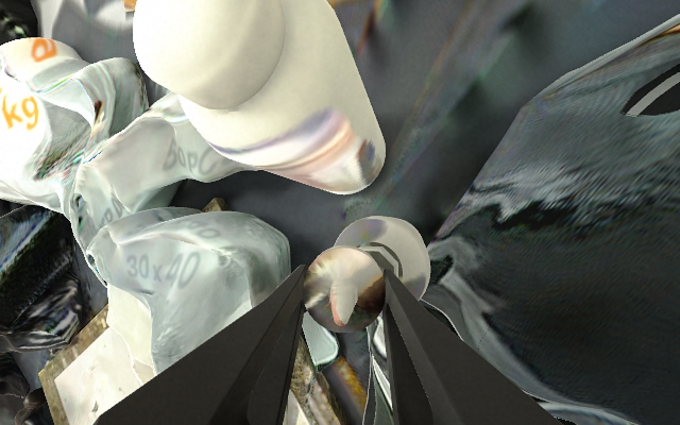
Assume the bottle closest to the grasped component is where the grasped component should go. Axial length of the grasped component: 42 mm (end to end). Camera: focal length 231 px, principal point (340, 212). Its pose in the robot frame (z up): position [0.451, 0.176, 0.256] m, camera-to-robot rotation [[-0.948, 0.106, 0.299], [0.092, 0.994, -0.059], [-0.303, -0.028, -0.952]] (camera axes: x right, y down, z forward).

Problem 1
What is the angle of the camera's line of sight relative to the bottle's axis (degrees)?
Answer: 17°
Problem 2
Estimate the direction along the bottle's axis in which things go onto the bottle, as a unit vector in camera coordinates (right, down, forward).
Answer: [0.30, 0.03, 0.95]
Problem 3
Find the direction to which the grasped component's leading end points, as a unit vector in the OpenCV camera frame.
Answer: [0.05, 0.02, 1.00]
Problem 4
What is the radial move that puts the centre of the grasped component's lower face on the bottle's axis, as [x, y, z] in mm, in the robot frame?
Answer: [-9.6, 0.2, 0.0]
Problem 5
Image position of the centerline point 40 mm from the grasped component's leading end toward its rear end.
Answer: (341, 317)
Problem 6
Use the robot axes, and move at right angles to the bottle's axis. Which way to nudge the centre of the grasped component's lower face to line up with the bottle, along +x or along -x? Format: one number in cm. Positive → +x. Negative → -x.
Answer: -1.0
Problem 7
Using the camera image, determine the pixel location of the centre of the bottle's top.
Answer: (369, 275)
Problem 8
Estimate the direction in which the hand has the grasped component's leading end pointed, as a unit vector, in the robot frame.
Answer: [0.25, -0.04, -0.97]
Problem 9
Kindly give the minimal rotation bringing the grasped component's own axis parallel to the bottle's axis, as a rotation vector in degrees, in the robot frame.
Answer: [2, 15, 0]
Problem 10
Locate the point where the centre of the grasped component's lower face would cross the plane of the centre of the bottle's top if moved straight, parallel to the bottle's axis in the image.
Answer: (352, 275)
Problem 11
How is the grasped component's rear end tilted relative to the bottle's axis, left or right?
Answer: right
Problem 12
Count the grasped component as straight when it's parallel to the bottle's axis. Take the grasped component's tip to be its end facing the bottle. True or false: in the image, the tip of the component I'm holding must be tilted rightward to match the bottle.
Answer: True
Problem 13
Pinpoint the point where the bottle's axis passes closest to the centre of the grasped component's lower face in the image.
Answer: (363, 282)
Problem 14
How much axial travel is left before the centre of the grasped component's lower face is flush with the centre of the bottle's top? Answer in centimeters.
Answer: 1.5 cm
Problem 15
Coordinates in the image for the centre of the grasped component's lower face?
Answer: (344, 282)
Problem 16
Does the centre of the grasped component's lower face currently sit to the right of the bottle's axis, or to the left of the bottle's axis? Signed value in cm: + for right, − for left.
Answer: -1.0
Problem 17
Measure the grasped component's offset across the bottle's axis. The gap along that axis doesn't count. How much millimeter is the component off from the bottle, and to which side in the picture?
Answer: 10 mm to the left
